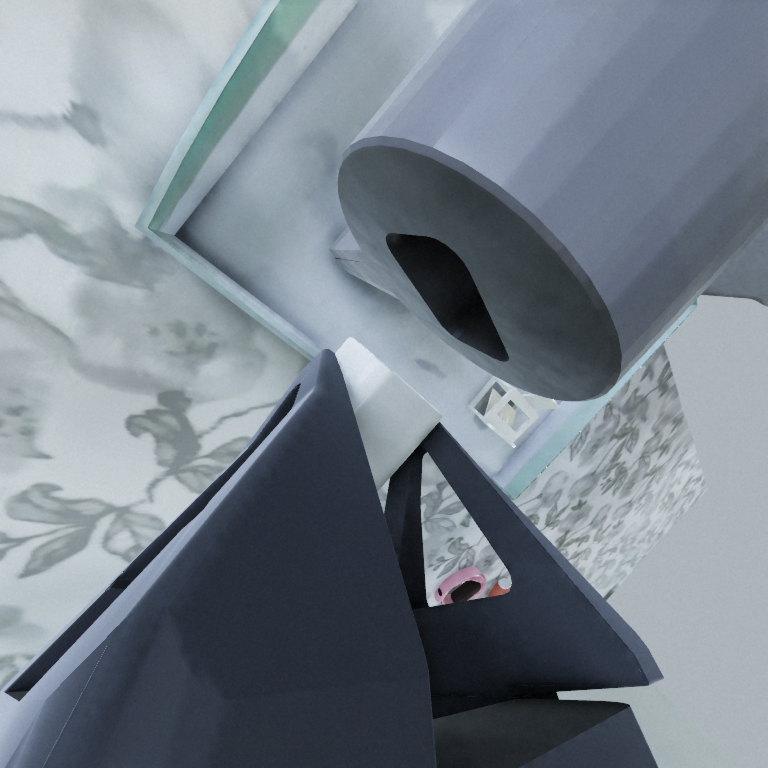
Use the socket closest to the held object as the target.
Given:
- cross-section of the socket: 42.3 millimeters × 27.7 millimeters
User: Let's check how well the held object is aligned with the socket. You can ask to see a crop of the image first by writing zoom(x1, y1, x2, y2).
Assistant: zoom(270, 180, 610, 520)
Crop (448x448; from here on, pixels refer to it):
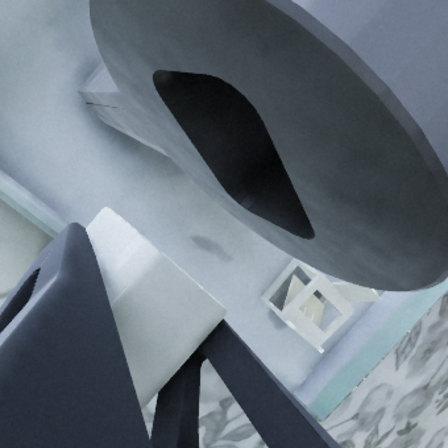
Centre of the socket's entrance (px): [236, 163]
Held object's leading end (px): [169, 259]
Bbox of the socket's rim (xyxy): [152, 70, 313, 239]
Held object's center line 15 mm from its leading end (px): [133, 302]
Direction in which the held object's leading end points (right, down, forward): [0.65, -0.76, -0.04]
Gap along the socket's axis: 22.6 mm
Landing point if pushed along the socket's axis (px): [227, 195]
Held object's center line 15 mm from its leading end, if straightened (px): [132, 302]
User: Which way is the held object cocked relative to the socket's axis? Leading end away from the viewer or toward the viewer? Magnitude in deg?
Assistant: 0°
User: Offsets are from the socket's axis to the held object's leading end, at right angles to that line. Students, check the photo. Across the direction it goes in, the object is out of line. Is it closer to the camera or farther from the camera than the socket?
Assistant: Farther
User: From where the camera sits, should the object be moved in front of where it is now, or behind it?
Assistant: in front
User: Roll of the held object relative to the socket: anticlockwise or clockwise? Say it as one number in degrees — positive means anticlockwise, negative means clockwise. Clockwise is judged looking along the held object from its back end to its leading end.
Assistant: 3
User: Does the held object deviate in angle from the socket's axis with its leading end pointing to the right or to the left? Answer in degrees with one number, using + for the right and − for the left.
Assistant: -1
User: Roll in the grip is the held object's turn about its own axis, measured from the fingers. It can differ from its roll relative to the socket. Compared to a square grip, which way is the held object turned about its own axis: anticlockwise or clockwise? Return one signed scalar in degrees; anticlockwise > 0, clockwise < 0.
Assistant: -9
